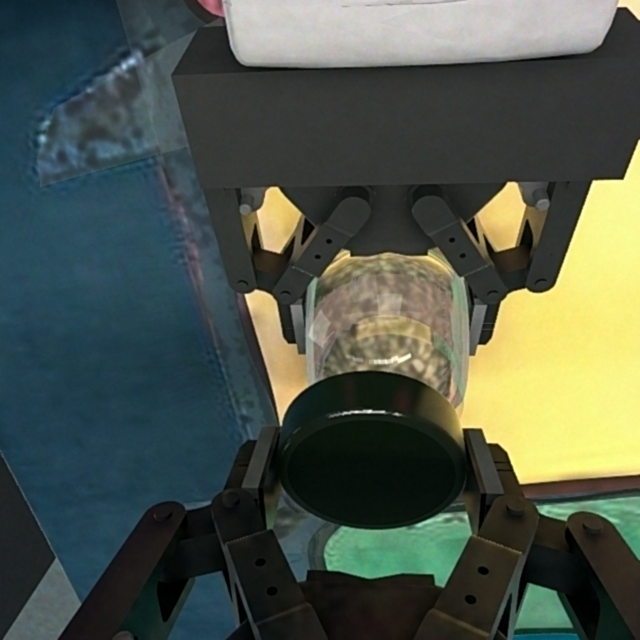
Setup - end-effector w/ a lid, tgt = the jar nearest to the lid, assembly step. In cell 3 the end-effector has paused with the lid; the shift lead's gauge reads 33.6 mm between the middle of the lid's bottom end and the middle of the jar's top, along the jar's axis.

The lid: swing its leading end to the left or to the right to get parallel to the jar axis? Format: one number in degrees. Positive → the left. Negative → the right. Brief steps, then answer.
Leading end at x=370, y=435
10 mm back along its center line: x=370, y=457
If it were straight, that would be at x=370, y=452
The difference has a component of 0.2 px to the left
At about 2.89 px/mm, that's 0.2 / 2.89 = 0.1 mm
Its rear end leans asin(0.1 / 10) = 1° that way, so its leading end points to the right
Answer: 1

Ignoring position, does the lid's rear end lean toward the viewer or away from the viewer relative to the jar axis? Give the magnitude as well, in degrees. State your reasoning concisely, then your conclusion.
Leading end at x=370, y=435
10 mm back along its center line: x=370, y=457
If it were straight, that would be at x=370, y=452
The difference has a component of 5.2 px away from the viewer
At about 2.34 px/mm, that's 5.2 / 2.34 = 2.2 mm
Its rear end leans asin(2.2 / 10) = 13° that way, so its leading end points toward the viewer
Answer: away, 13 degrees

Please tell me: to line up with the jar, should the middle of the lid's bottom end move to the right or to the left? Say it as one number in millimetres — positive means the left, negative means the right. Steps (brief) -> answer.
Leading end at x=370, y=435, jar at x=387, y=386
Gap along the axis ≈ 33.6 mm
Pushed straight on, it lands at x=370, y=387
Its miss has a component of 16.5 px to the left
Scale that way ≈ 2.41 px/mm
Offset = 16.5 / 2.41 = 6.8 mm
Answer: -6.8

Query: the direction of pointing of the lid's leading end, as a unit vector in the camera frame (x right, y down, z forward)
[0.08, -0.60, 0.80]

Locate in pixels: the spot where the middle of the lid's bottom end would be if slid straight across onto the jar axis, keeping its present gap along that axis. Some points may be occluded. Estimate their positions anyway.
x=389, y=434

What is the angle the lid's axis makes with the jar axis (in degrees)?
13 degrees
